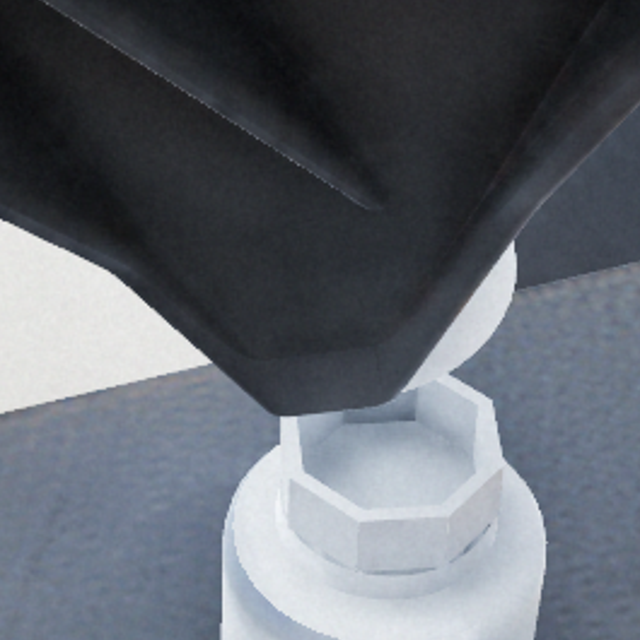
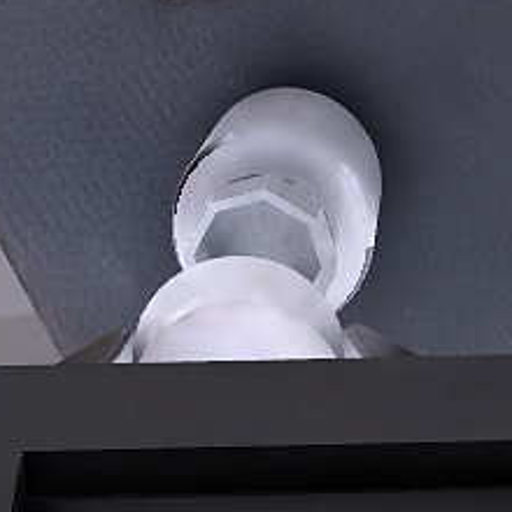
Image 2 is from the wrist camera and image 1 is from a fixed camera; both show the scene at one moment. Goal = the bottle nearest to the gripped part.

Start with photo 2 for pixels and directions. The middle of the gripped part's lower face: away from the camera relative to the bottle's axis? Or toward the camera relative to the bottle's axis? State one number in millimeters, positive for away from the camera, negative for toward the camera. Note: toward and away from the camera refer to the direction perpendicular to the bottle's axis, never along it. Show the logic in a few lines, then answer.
Photo 2: leading end at (238, 349), bottle at (258, 265)
Photo 1: leading end at (366, 288), bottle at (391, 438)
Let g be the gap along the axis, d the offset away from photo 2's camera, and s the offset to the right in photo 2
s ≈ 1.0 mm
In photo 2 it looks 10.2 mm out along the axis: 0.39 g + 0.92 d - 0.01 s = 10.2
In photo 1 it looks 13.4 mm out along the axis: 0.67 g + 0.33 d - 0.66 s = 13.4
Solving: g = 19.6 mm, d = 2.8 mm
Final answer: 2.8

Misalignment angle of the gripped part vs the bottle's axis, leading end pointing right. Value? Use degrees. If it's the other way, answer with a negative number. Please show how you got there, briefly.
Leading end at (238, 349)
10 mm back along its center line: (239, 400)
If it were straight, that would be at (226, 388)
The difference has a component of 16.1 px right
At about 8.48 px/mm, that's 16.1 / 8.48 = 1.9 mm
Its rear end leans asin(1.9 / 10) = 11° that way, so its leading end points left
Final answer: -11

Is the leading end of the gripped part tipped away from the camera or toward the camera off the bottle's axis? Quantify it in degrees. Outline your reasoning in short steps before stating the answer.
Leading end at (238, 349)
10 mm back along its center line: (239, 400)
If it were straight, that would be at (226, 388)
The difference has a component of 7.1 px away from the camera
At about 8.24 px/mm, that's 7.1 / 8.24 = 0.9 mm
Its rear end leans asin(0.9 / 10) = 5° that way, so its leading end points toward the camera
Final answer: Toward, 5°

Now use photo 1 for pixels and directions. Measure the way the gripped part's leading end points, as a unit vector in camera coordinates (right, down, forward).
[0.16, 0.56, 0.81]

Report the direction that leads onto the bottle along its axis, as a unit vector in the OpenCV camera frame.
[-0.01, 0.67, 0.75]

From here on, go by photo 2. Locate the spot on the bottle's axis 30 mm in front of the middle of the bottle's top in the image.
(225, 364)

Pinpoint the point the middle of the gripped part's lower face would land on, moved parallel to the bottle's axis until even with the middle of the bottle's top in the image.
(258, 287)

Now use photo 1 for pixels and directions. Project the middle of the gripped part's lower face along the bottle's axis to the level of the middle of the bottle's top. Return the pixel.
(359, 433)
